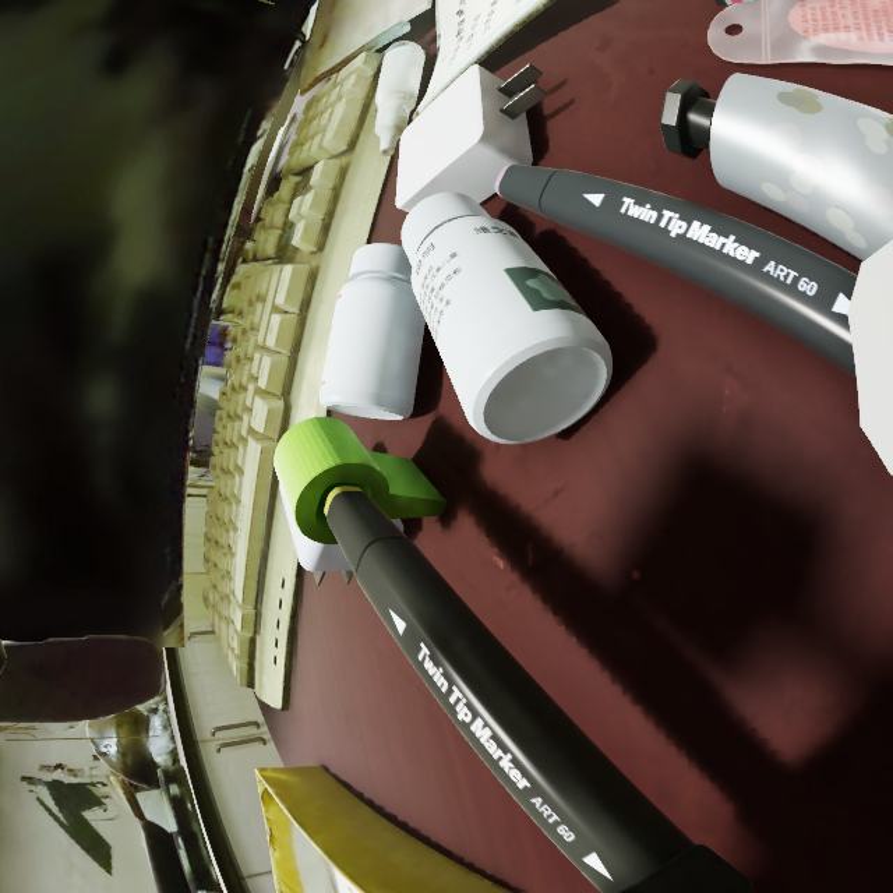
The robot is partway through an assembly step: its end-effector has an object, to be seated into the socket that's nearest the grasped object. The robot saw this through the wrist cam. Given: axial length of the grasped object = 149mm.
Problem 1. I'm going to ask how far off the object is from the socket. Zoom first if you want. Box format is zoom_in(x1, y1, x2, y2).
zoom_in(270, 420, 480, 630)
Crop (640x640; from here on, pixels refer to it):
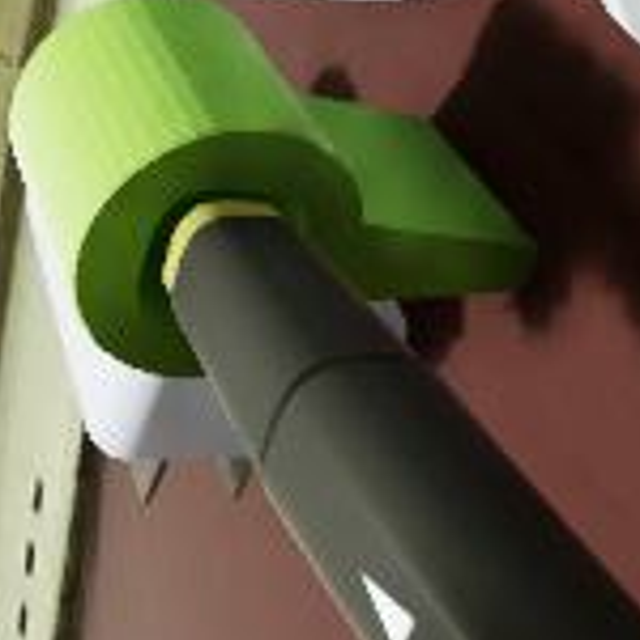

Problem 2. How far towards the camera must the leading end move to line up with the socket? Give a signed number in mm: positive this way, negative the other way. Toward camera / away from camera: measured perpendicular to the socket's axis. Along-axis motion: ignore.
-2.6

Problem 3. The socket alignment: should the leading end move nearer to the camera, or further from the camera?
further

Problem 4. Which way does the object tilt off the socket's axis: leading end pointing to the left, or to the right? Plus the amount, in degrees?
left, 4°

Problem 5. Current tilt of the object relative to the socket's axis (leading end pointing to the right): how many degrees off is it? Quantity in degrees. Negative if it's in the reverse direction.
-4

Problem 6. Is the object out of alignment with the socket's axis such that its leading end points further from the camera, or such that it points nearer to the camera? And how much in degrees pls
nearer, 1°

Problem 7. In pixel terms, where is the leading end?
(220, 248)

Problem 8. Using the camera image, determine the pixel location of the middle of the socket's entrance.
(222, 261)

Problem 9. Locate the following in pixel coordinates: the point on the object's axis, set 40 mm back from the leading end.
(442, 554)

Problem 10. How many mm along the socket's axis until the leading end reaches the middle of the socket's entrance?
1.2 mm

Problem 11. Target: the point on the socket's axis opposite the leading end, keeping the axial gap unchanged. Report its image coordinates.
(227, 268)

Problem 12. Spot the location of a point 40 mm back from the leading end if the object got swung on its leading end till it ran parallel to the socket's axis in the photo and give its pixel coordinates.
(409, 566)

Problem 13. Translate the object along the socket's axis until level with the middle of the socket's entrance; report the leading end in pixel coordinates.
(216, 240)
